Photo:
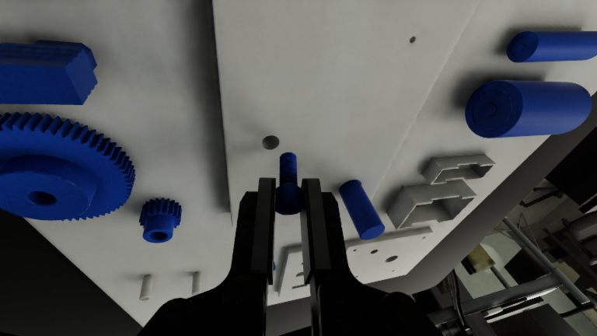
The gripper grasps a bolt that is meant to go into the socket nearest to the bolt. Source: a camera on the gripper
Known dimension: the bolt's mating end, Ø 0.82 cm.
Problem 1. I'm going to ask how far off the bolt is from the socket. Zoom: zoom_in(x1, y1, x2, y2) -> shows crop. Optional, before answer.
zoom_in(230, 110, 350, 230)
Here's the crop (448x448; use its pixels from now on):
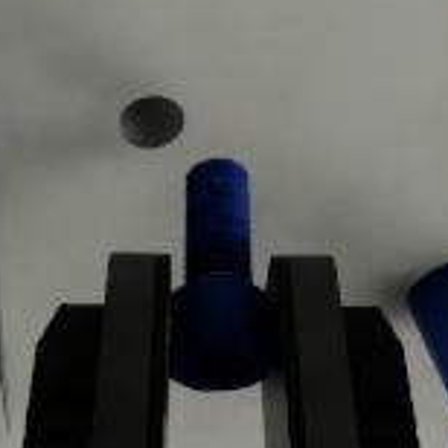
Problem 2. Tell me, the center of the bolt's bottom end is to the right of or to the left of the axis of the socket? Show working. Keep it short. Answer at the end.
Leading end at [217, 177], socket at [151, 123]
Gap along the axis ≈ 11.1 mm
Pushed straight in, it lands at [200, 125]
Its miss has a component of 46.4 px right
Scale that way ≈ 7.24 px/mm
Offset = 46.4 / 7.24 = 6.4 mm
Final answer: right
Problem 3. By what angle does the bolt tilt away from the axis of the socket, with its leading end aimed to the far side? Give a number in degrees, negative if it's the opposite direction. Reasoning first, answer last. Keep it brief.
If it were straight, the bolt would be seen about 44° from end-on
It's seen about 49° from end-on
Its back end leans 49 - 44 = 5° to the far side, so its leading end points to the near side
Final answer: -5
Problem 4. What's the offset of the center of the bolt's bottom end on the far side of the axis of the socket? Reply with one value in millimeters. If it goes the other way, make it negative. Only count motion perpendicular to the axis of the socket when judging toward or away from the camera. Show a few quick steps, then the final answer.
Leading end at [217, 177], socket at [151, 123]
Gap along the axis ≈ 11.1 mm
Pushed straight in, it lands at [200, 125]
Its miss has a component of 14.9 px to the far side
Scale that way ≈ 5.53 px/mm
Offset = 14.9 / 5.53 = 2.7 mm
Final answer: +2.7
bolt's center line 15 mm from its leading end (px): [218, 270]
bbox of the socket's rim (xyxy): [118, 97, 183, 148]
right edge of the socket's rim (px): [183, 114]
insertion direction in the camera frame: [-0.24, -0.69, 0.68]
